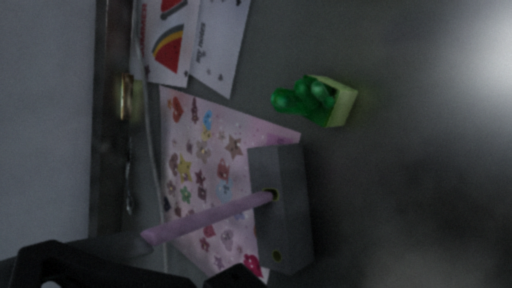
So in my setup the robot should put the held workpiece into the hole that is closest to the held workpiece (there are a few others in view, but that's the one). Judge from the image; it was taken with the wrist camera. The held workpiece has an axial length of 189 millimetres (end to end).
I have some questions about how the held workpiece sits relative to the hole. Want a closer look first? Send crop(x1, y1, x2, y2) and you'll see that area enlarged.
crop(200, 150, 300, 250)
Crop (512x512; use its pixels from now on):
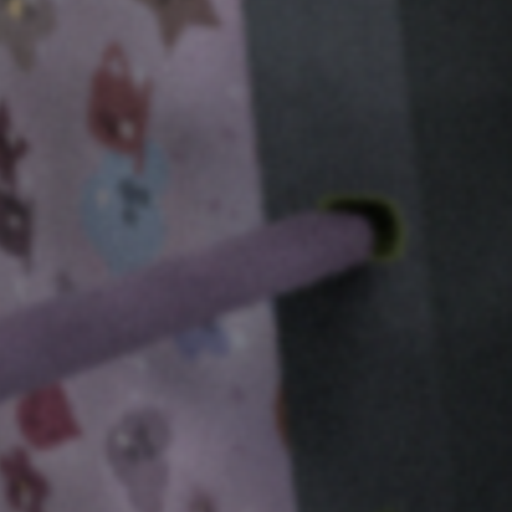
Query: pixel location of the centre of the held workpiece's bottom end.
(343, 233)
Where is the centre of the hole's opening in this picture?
(359, 227)
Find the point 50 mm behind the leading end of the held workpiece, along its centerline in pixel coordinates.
(115, 313)
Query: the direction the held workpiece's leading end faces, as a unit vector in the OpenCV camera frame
[0.63, -0.09, 0.77]
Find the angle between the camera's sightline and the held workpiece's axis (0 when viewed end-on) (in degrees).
40 degrees
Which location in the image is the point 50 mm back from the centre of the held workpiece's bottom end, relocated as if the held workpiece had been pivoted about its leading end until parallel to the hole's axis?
(93, 309)
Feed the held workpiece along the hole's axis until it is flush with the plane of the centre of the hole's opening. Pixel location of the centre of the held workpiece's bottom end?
(351, 230)
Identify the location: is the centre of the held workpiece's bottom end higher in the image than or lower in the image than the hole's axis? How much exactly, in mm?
lower, 0.1 mm
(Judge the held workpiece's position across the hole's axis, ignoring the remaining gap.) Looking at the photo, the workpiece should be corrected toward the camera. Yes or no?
Yes
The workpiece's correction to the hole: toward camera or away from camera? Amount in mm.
Toward camera, 1.9 mm.
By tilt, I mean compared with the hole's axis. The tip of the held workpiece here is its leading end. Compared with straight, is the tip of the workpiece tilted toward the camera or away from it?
The tip is tilted 5° away from the camera.
